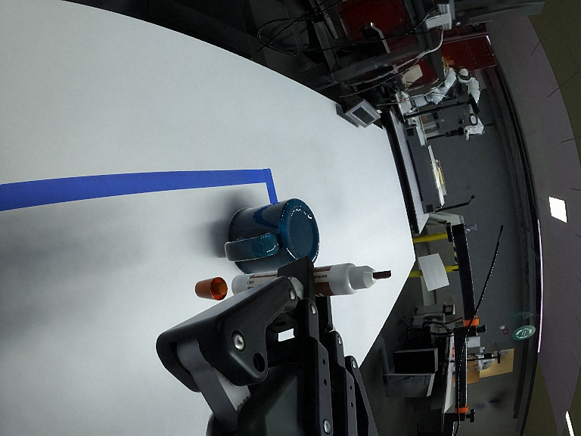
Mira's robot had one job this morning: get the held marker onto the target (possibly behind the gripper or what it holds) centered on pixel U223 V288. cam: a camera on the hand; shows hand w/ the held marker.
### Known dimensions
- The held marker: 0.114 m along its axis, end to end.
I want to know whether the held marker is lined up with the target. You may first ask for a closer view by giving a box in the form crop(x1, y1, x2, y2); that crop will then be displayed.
crop(180, 240, 280, 340)
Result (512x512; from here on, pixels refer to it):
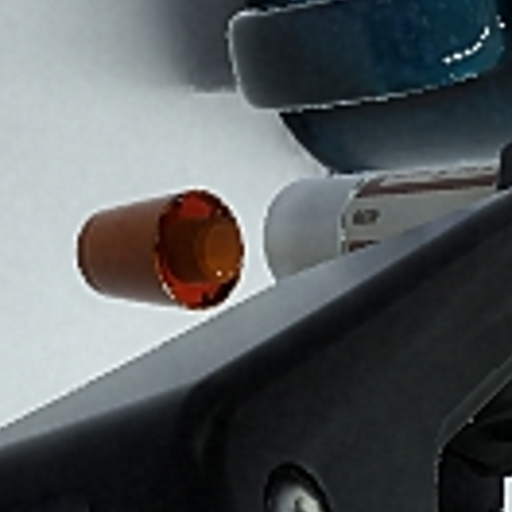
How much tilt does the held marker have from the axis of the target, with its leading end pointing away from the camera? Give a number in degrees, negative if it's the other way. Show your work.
If it were straight, the held marker would be seen about 46° from end-on
It's seen about 41° from end-on
Its back end leans 46 - 41 = 5° toward the camera, so its leading end points away from the camera
=> 5
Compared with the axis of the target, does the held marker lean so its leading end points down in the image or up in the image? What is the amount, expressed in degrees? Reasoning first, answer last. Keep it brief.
Leading end at (310, 240)
10 mm back along its center line: (357, 238)
If it were straight, that would be at (361, 237)
The difference has a component of 0.3 px down in the image
At about 7.17 px/mm, that's 0.3 / 7.17 = 0.0 mm
Its back end leans asin(0.0 / 10) = 0° that way
=> 0°
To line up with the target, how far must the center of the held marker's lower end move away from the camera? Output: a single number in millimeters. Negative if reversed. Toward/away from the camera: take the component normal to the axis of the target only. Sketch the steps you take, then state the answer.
Leading end at (310, 240), target at (224, 249)
Gap along the axis ≈ 18.7 mm
Pushed straight on, it lands at (222, 244)
Its miss has a component of 1.9 px toward the camera
Scale that way ≈ 4.82 px/mm
Offset = 1.9 / 4.82 = 0.4 mm
=> 0.4
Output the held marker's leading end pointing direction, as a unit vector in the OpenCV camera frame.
[-0.77, 0.20, 0.61]
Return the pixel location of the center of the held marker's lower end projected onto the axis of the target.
(312, 245)
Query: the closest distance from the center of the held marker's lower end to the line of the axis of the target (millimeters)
0.8 mm
